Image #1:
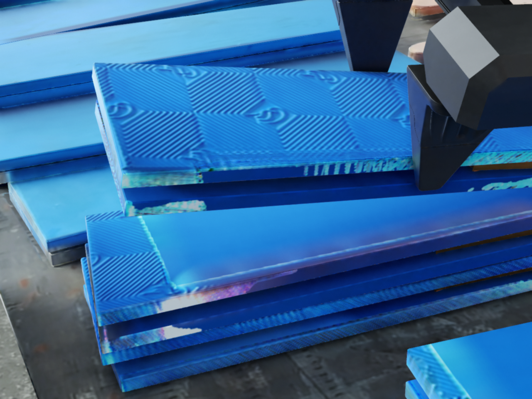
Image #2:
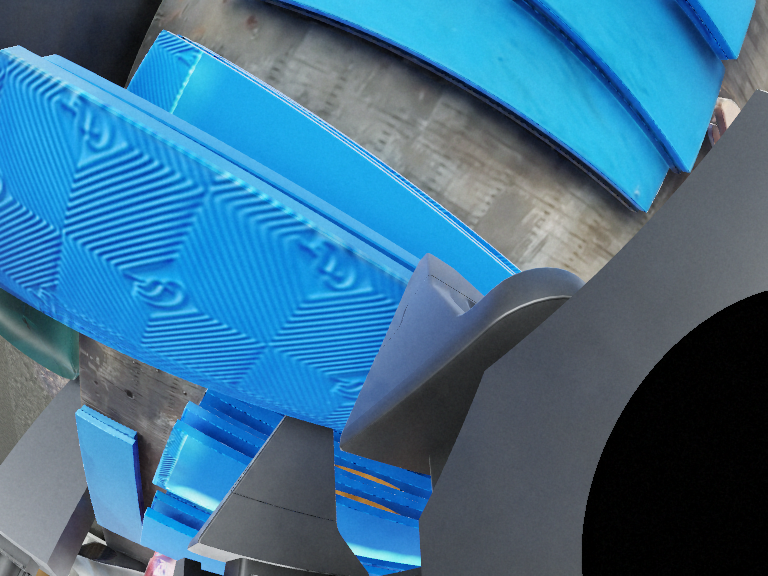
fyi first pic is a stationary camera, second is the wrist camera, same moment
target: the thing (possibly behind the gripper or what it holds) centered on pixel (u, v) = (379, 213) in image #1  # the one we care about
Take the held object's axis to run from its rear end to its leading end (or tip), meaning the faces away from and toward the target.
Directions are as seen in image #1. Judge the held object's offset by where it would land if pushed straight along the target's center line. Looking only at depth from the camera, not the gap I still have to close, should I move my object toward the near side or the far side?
Toward the far side.

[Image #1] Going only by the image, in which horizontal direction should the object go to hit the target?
Leftward

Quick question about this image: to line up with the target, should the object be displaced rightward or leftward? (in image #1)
It should be displaced leftward.

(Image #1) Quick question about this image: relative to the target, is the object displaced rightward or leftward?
It's displaced rightward.

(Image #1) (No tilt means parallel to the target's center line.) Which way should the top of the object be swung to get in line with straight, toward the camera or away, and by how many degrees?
Away from the camera, 4°

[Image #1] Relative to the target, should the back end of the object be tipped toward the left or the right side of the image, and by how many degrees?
Toward the left side, 13 degrees
